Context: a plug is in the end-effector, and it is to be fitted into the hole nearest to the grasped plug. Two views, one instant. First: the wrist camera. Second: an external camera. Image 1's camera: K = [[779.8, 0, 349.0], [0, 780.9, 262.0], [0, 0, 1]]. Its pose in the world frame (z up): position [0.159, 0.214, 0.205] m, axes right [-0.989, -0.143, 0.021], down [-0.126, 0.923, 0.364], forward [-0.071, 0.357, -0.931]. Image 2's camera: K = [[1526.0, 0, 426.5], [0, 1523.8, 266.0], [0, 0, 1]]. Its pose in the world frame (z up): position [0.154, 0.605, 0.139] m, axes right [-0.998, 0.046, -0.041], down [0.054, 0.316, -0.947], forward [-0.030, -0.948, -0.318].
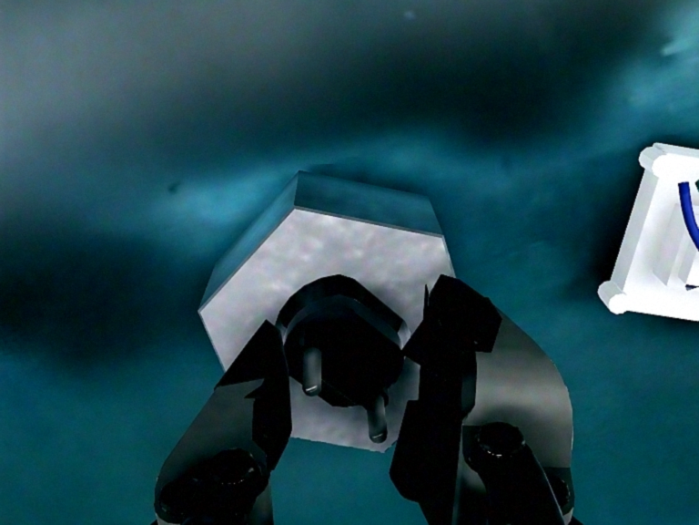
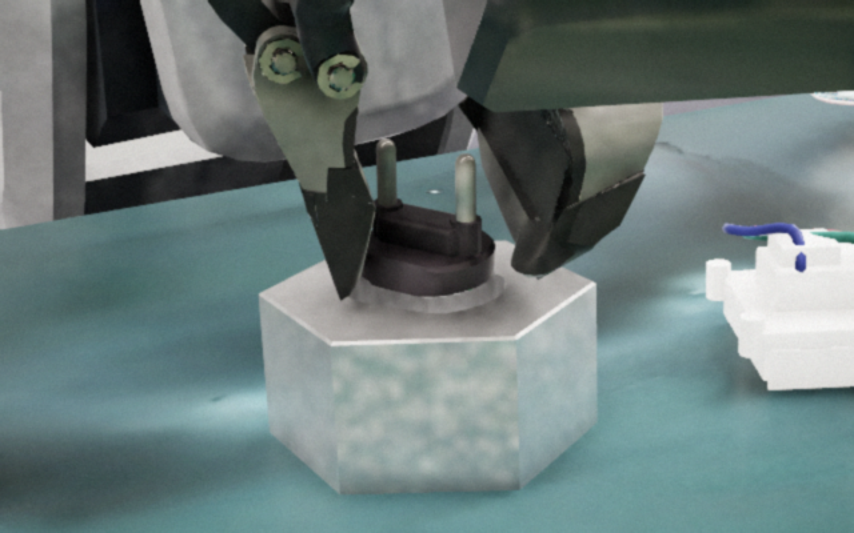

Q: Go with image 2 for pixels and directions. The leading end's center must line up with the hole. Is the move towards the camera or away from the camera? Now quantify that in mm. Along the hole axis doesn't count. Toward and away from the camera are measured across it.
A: 0.0 mm
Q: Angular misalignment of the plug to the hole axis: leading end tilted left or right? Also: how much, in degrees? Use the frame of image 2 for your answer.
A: left, 1 degree
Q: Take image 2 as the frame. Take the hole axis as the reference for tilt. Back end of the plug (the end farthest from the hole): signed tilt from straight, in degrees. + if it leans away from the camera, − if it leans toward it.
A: -5°
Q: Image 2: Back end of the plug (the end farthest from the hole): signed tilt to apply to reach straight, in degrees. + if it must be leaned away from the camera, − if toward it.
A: 5°
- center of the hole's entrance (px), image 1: [341, 338]
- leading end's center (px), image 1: [342, 344]
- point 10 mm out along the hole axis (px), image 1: [342, 357]
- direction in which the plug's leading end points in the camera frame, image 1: [-0.03, -0.45, 0.89]
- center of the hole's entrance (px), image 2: [426, 286]
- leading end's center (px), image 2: [426, 272]
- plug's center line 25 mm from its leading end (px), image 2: [425, 160]
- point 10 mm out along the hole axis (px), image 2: [424, 241]
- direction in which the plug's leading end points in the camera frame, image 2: [0.01, 0.92, 0.40]
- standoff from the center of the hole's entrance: 3.3 mm
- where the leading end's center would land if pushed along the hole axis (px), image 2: [427, 286]
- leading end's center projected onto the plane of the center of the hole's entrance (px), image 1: [342, 338]
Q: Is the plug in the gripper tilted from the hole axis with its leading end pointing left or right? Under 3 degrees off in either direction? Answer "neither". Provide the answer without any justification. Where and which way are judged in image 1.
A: neither
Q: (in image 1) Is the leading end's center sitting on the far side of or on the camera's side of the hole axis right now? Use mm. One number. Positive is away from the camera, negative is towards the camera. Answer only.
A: 0.0
